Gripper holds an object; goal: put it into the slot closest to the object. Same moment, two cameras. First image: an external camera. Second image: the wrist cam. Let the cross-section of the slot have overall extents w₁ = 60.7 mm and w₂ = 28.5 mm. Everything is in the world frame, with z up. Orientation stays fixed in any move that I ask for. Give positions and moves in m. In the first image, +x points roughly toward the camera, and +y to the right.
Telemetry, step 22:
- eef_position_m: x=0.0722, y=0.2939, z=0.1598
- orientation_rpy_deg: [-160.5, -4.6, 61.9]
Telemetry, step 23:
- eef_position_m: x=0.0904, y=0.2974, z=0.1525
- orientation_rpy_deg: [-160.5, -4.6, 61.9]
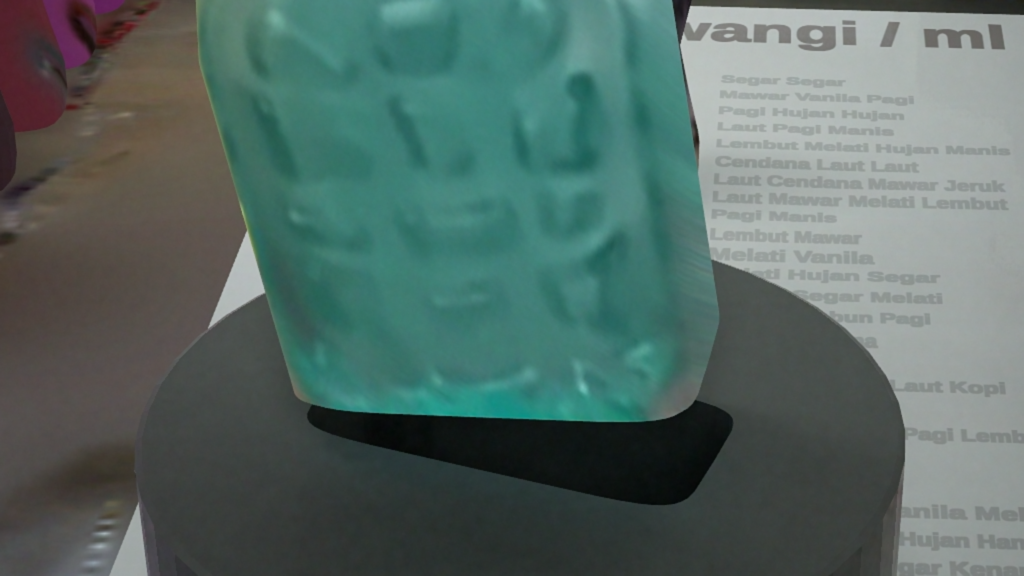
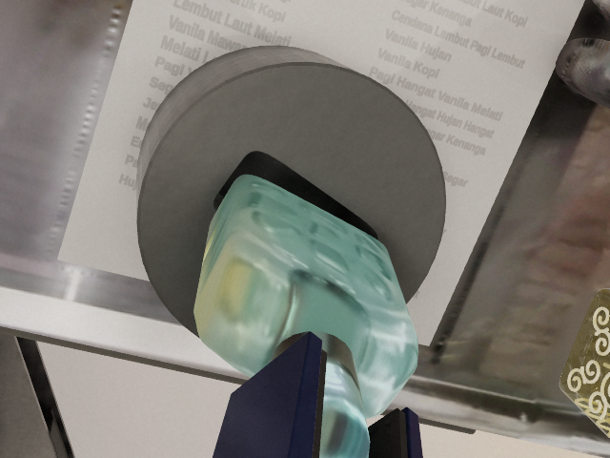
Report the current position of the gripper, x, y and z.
x=0.0904, y=0.2974, z=0.1525
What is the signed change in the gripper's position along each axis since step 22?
x=0.0182, y=0.0035, z=-0.0073
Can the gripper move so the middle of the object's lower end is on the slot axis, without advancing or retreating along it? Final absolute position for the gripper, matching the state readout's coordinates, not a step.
x=0.0880, y=0.2988, z=0.1525
